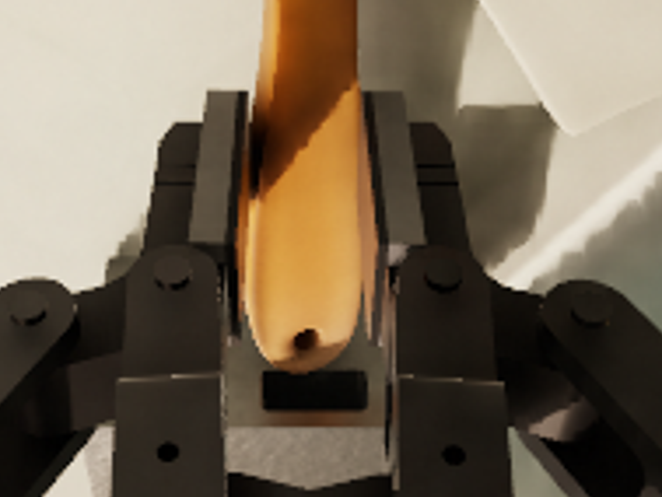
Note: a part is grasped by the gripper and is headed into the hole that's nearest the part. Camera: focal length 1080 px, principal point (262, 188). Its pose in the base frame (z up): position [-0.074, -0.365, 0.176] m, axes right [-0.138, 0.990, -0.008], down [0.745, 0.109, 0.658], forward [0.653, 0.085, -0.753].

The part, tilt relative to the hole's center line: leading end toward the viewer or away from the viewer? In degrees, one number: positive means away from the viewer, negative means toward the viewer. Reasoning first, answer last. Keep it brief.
Leading end at (302, 357)
50 mm back along its center line: (303, 182)
If it were straight, that would be at (303, 172)
The difference has a component of 9.3 px toward the viewer
At about 3.71 px/mm, that's 9.3 / 3.71 = 2.5 mm
Its tail end leans asin(2.5 / 50) = 3° that way, so its leading end points away from the viewer
=> 3
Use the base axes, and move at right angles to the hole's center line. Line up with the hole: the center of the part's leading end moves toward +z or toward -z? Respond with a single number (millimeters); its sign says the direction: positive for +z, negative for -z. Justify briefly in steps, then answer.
Move to the right ≈ 2.4 mm, along [-0.16, 0.99, 0.03]
Move away from the viewer ≈ -7.5 mm, along [-0.01, 0.03, -1.00]
z: 2.4 × 0.03 + -7.5 × -1.0 = 7.6 mm
=> 7.6
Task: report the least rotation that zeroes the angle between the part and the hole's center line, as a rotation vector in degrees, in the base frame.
[0, -3, 0]
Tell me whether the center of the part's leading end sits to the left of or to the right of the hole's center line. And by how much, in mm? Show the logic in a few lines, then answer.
Leading end at (302, 357), hole at (313, 390)
Gap along the axis ≈ 1.1 mm
Pushed straight in, it lands at (302, 361)
Its miss has a component of 11.6 px to the left
Scale that way ≈ 4.9 px/mm
Offset = 11.6 / 4.9 = 2.4 mm
=> 2.4 mm left
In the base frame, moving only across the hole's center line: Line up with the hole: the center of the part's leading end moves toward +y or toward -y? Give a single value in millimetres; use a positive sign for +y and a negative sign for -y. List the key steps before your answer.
Move to the right ≈ 2.4 mm, along [-0.16, 0.99, 0.03]
Move away from the viewer ≈ -7.5 mm, along [-0.01, 0.03, -1.00]
y: 2.4 × 0.99 + -7.5 × 0.03 = 2.2 mm
=> 2.2
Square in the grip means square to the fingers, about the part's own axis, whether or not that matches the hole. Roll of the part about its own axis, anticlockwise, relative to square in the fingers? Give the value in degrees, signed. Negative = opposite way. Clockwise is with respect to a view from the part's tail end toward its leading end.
14
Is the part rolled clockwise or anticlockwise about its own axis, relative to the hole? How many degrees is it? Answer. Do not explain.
14 degrees anticlockwise
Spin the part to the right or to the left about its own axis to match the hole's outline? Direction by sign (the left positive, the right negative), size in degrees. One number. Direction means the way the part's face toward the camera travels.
14
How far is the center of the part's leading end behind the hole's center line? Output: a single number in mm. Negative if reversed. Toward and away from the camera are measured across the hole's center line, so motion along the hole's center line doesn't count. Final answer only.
7.5
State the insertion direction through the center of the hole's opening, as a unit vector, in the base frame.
[0.99, 0.16, 0.00]
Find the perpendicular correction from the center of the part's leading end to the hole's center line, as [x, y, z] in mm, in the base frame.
[-0.3, 2.1, 7.6]
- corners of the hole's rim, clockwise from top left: (259, 370), (366, 369), (369, 411), (258, 411)
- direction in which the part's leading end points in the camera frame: [0.02, 0.72, 0.69]
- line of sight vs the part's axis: 37 degrees
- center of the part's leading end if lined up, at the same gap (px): (313, 386)
